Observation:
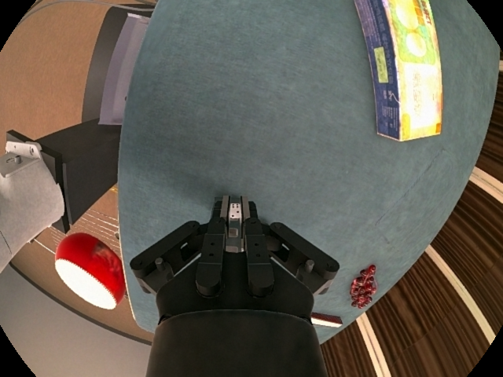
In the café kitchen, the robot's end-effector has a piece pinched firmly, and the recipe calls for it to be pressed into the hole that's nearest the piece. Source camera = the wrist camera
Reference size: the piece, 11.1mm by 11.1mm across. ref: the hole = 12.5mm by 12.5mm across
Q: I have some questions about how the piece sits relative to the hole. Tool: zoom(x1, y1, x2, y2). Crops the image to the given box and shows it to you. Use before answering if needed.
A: zoom(160, 160, 260, 260)
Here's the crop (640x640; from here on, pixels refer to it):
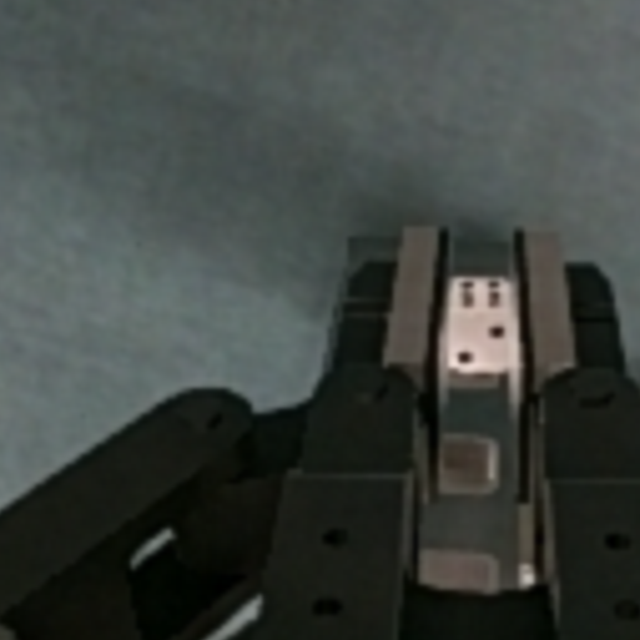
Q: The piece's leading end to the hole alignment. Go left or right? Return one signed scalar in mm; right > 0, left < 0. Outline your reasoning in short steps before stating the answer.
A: Leading end at (479, 355), hole at (452, 463)
Gap along the axis ≈ 20.5 mm
Pushed straight in, it lands at (477, 460)
Its miss has a component of 24.7 px right
Scale that way ≈ 6.26 px/mm
Offset = 24.7 / 6.26 = 3.9 mm
Answer: -3.9
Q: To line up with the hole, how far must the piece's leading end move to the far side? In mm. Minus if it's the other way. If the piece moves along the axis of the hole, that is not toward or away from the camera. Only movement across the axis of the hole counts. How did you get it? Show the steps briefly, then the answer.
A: Leading end at (479, 355), hole at (452, 463)
Gap along the axis ≈ 20.5 mm
Pushed straight in, it lands at (477, 460)
Its miss has a component of 4.5 px to the far side
Scale that way ≈ 3.96 px/mm
Offset = 4.5 / 3.96 = 1.1 mm
Answer: -1.1
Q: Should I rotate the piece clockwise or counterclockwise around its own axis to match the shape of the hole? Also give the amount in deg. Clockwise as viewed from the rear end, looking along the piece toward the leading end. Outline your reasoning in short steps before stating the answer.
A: Across its leading end, its midline runs from (444, 355) to (514, 355)
Matched to the hole, that would run from (444, 354) to (514, 356)
So it's rolled about 2° counterclockwise
Answer: 2 deg clockwise
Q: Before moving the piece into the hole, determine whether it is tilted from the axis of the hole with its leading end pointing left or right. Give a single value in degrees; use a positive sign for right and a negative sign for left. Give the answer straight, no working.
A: 1
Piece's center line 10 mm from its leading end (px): (480, 299)
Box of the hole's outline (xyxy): [410, 438, 491, 490]
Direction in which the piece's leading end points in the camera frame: [-0.06, 0.90, 0.44]
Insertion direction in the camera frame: [-0.07, 0.89, 0.45]
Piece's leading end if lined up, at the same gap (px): (453, 359)
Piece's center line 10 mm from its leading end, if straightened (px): (481, 299)
